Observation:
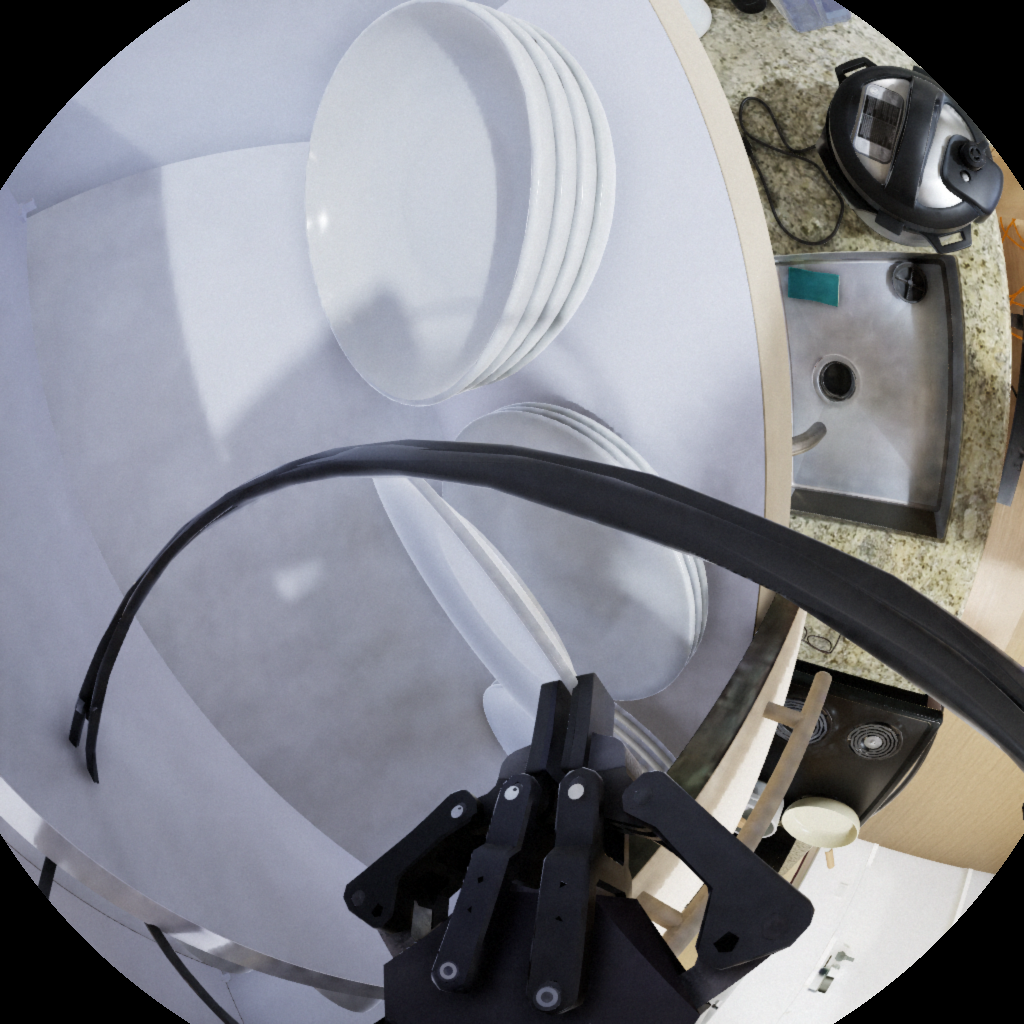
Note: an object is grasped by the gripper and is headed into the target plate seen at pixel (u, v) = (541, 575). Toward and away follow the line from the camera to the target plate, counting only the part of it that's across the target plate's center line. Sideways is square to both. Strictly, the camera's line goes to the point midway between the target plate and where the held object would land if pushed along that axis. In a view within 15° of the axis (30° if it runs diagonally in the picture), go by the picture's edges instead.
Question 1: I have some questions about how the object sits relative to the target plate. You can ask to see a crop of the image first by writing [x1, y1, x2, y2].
[350, 220, 850, 720]
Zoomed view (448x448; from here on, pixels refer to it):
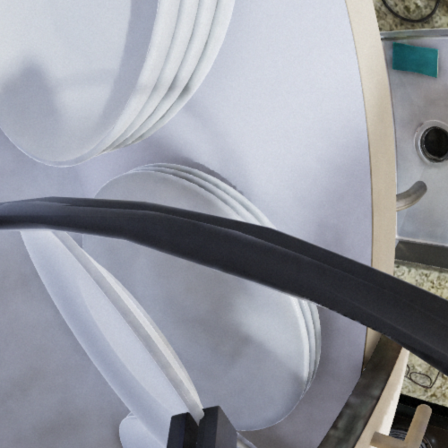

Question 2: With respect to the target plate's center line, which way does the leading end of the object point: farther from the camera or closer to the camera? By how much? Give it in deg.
14° closer

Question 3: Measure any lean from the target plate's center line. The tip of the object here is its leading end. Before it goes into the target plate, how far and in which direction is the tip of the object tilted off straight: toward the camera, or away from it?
14° toward the camera

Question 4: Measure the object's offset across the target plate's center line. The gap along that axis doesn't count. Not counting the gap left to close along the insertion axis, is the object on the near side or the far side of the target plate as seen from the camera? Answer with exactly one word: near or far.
near

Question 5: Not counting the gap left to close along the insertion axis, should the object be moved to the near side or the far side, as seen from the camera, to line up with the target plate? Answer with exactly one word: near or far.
far
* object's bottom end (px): (135, 342)
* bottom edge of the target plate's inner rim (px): (252, 426)
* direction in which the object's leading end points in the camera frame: [0.78, -0.52, 0.34]
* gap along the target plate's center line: 42.7 mm
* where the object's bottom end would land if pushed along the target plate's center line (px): (180, 310)
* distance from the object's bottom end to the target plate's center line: 15.0 mm
